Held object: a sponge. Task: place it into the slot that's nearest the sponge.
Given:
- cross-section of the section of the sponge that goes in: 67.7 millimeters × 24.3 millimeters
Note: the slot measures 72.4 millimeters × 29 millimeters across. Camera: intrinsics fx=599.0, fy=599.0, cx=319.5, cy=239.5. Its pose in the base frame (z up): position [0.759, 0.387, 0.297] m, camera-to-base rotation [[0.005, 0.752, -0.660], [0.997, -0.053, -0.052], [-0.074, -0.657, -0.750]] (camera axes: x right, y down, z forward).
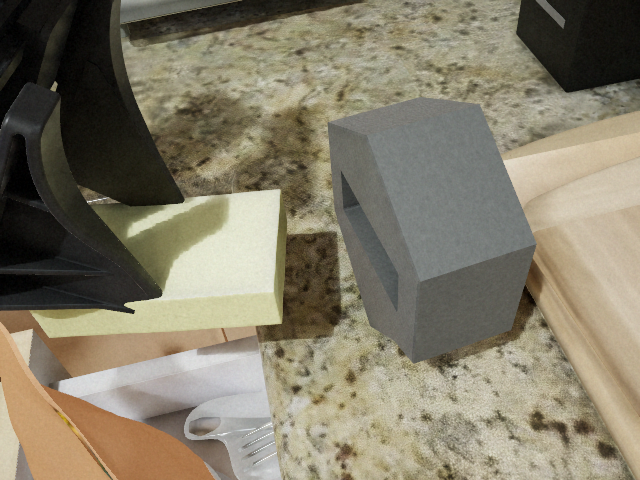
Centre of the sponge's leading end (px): (281, 252)
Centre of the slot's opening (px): (367, 238)
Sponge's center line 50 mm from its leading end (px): (181, 260)
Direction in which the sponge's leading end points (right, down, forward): [0.99, -0.07, -0.08]
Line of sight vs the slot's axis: 76°
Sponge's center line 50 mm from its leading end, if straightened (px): (180, 283)
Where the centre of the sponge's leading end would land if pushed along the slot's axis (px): (361, 228)
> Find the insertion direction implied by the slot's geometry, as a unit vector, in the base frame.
[-0.32, 0.95, 0.00]
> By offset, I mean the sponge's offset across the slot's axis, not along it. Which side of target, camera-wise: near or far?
Far.
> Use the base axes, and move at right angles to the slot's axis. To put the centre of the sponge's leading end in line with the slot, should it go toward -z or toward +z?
+z
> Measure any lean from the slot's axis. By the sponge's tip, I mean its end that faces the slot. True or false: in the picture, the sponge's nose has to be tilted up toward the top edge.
True
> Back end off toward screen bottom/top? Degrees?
Toward screen top, 13°
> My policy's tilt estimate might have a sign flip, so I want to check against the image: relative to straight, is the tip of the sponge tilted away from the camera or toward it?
The tip is tilted toward the camera.
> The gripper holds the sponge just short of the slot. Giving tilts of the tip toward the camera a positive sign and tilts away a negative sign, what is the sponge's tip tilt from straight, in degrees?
+14°
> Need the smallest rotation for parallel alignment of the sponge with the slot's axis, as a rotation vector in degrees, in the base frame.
[-2, -1, 19]
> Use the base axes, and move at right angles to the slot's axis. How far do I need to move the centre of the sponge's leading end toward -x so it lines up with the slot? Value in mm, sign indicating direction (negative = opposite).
-8.2
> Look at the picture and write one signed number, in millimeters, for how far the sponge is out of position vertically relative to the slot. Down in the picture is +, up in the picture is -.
-5.5 mm
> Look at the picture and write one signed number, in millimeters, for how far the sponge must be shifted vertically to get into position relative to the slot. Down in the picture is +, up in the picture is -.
+5.5 mm
